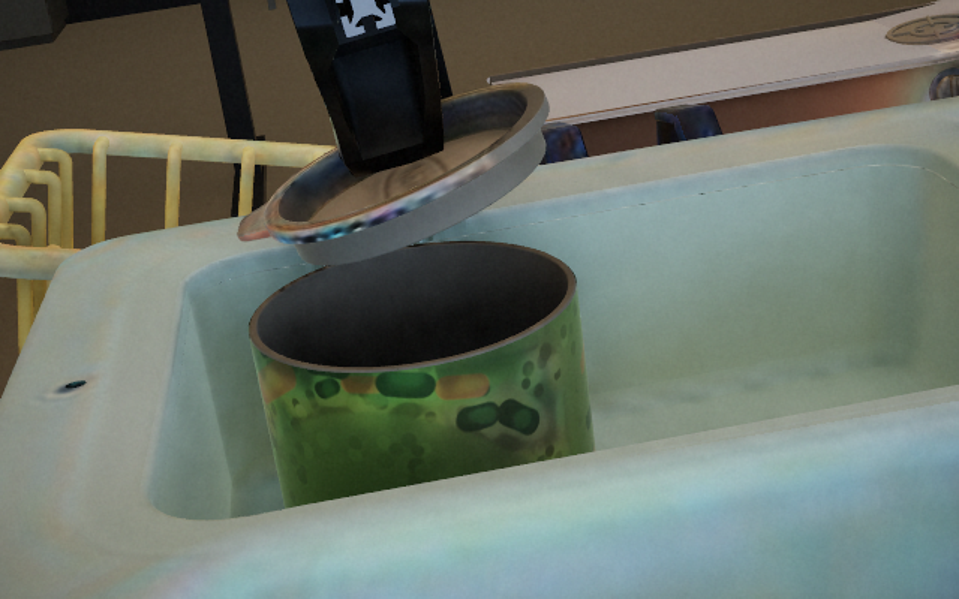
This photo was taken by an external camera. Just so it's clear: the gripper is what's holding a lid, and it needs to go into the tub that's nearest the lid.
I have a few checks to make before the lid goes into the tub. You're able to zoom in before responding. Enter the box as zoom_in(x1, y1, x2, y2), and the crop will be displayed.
zoom_in(170, 0, 690, 520)
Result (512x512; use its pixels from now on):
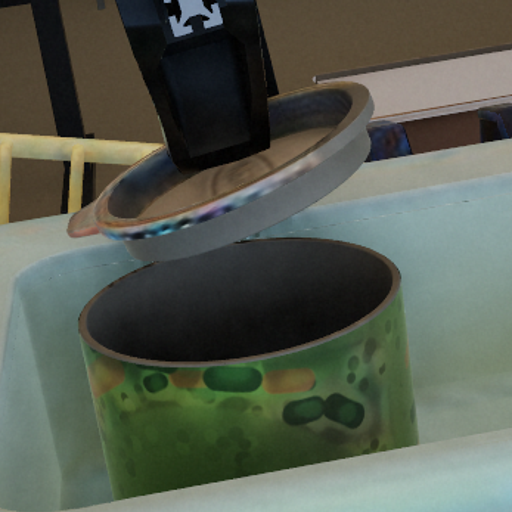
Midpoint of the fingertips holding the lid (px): (230, 150)
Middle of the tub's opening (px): (239, 294)

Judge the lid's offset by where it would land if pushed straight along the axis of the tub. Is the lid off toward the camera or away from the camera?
away from the camera

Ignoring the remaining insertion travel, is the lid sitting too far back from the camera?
Yes.

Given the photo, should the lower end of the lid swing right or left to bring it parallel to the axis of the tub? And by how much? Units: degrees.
Left, 15°

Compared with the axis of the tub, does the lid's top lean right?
No
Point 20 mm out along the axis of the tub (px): (223, 196)
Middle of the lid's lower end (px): (245, 194)
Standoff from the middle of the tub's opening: 11 mm
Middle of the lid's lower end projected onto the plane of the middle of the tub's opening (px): (253, 245)
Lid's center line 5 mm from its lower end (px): (235, 172)
